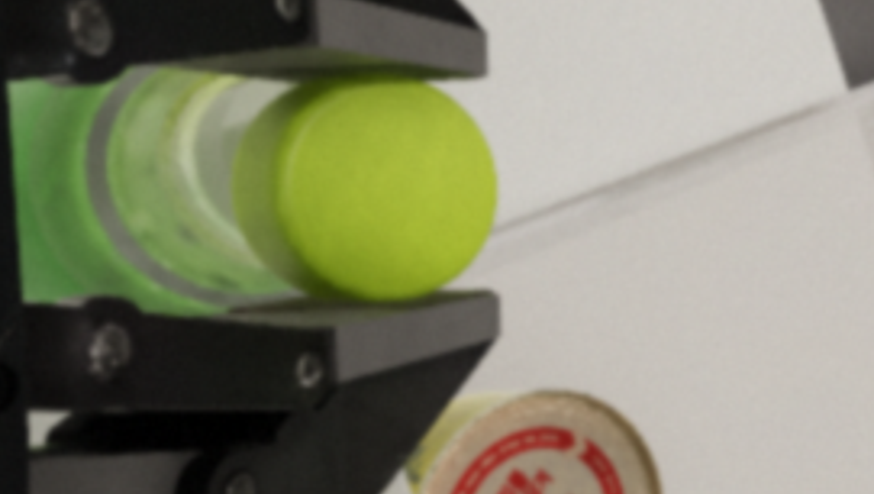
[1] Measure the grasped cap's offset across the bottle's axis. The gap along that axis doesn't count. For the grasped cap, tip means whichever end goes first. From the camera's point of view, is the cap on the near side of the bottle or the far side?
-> The near side.

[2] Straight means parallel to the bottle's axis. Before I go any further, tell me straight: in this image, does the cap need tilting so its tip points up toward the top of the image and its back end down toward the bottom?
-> No

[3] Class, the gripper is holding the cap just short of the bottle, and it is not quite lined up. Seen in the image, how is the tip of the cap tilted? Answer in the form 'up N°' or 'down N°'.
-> up 6°

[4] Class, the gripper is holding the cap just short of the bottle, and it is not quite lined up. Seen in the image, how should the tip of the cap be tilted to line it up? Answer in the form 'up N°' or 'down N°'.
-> down 6°

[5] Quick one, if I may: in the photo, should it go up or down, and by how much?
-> Up, 6 mm

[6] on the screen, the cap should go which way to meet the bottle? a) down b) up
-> b

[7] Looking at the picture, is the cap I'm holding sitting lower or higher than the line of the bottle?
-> lower
